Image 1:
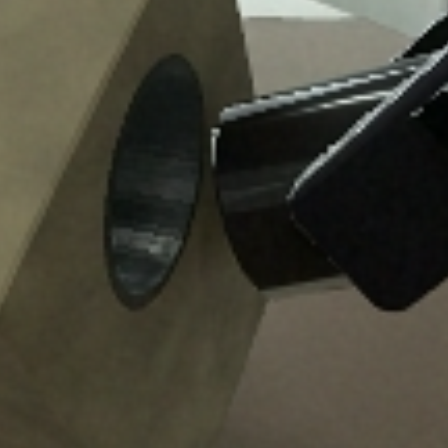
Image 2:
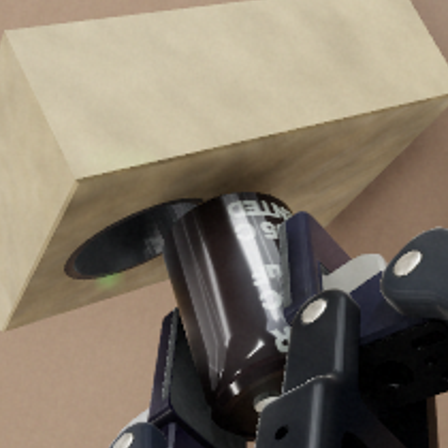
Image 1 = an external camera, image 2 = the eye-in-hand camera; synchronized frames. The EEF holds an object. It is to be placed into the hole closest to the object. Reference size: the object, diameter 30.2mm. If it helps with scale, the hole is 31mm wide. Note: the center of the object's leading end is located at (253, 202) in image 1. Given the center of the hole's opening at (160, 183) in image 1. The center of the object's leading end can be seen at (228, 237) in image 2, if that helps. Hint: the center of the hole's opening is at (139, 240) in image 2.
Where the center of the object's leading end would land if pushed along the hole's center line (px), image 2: (212, 204)
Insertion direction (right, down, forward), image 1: [-0.90, -0.24, 0.36]
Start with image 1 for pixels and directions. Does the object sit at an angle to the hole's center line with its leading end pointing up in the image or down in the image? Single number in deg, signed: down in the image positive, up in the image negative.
23
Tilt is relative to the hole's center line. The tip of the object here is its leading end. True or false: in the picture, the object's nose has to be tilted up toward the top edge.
True
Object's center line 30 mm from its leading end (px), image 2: (267, 346)
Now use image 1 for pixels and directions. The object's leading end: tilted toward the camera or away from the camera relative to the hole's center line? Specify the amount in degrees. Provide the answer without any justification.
Away, 7°
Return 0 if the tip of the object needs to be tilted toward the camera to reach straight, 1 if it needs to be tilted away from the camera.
0
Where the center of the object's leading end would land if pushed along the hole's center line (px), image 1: (200, 192)
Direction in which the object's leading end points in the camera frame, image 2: [-0.30, -0.77, 0.56]
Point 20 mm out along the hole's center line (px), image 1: (302, 210)
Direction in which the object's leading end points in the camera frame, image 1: [-0.85, 0.14, 0.51]
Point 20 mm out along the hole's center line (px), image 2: (177, 319)
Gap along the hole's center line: 8.5 mm
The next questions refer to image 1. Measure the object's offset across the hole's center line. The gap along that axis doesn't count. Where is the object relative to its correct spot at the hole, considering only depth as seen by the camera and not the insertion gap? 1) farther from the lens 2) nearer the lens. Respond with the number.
1
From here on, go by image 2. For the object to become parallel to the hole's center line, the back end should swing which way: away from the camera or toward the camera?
Away
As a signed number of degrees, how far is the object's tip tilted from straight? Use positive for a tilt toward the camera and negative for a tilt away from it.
-23°
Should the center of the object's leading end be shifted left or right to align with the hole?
Left
